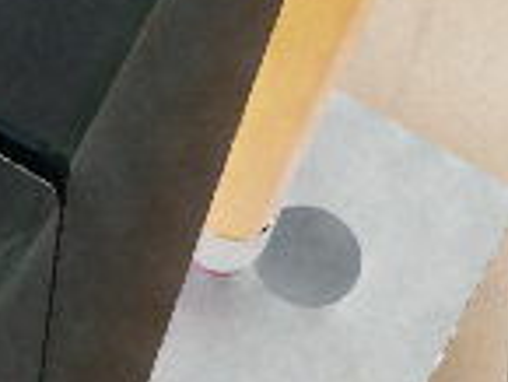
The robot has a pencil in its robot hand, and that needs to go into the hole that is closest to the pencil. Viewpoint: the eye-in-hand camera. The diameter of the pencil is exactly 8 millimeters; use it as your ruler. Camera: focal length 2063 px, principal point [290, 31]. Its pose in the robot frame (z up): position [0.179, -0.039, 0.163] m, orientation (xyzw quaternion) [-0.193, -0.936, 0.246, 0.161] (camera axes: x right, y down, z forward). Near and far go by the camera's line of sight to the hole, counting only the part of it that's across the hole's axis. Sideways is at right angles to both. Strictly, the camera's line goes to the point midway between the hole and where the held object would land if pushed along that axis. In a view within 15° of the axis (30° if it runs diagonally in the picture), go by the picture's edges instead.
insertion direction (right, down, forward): [-0.21, 0.52, 0.83]
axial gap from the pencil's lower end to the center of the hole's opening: 3 mm
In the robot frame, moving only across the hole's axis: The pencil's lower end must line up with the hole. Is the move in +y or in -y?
+y
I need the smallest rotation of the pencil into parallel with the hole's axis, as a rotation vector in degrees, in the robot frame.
[10, -11, 0]
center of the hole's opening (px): [307, 255]
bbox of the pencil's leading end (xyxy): [184, 209, 254, 278]
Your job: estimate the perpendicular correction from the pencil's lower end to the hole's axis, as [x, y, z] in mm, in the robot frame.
[-8.8, 3.0, 0.0]
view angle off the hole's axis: 29°
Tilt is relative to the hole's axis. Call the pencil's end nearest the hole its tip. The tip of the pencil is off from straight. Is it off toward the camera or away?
away
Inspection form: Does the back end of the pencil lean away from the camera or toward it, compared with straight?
The back end leans 15° toward the camera.
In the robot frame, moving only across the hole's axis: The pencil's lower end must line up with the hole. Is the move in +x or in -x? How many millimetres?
9 mm -x
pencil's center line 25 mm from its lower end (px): [243, 178]
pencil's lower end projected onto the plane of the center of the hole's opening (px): [213, 259]
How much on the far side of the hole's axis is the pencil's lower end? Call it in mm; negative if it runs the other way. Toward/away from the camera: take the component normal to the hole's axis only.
-5
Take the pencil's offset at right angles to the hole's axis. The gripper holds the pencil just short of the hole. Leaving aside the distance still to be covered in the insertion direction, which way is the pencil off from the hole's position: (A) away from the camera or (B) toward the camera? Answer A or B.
B
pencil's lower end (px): [219, 244]
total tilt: 15°
